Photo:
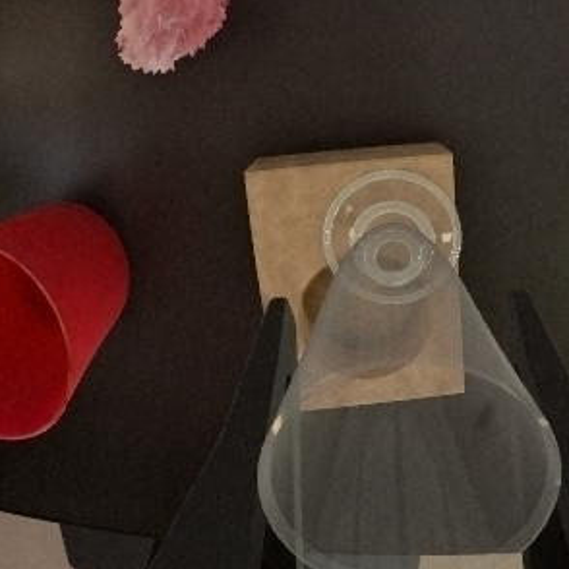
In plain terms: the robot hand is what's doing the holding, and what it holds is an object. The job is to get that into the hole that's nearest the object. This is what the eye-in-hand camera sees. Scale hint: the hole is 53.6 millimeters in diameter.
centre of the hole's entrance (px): x=365, y=319
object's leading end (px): x=392, y=237
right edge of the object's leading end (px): x=461, y=226
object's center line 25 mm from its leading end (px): x=393, y=257
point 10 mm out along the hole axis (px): x=366, y=329
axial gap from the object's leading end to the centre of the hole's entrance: 1.8 mm
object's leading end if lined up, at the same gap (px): x=365, y=320
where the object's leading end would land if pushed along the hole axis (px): x=391, y=236
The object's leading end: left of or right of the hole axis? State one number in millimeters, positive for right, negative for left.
15.7
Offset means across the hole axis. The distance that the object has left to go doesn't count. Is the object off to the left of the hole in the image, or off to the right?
It's off to the right.
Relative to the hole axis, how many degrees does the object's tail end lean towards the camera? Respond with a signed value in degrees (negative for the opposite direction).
1
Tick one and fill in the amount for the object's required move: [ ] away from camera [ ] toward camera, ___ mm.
Away from camera, 31.2 mm
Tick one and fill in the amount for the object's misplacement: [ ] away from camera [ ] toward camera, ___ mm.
Toward camera, 31.2 mm
